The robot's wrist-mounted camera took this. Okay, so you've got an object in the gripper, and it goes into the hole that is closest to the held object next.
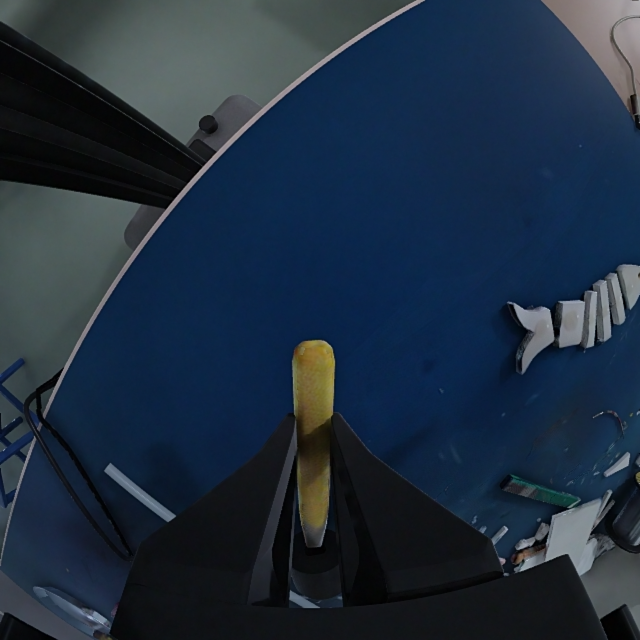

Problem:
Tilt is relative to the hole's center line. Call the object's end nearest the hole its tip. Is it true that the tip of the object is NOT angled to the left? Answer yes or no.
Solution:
no
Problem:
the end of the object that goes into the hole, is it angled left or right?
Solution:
left
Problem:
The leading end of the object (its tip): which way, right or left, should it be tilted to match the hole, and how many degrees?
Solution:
Right, 6°
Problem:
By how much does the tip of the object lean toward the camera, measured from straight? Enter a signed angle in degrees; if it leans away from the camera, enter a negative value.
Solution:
-10°
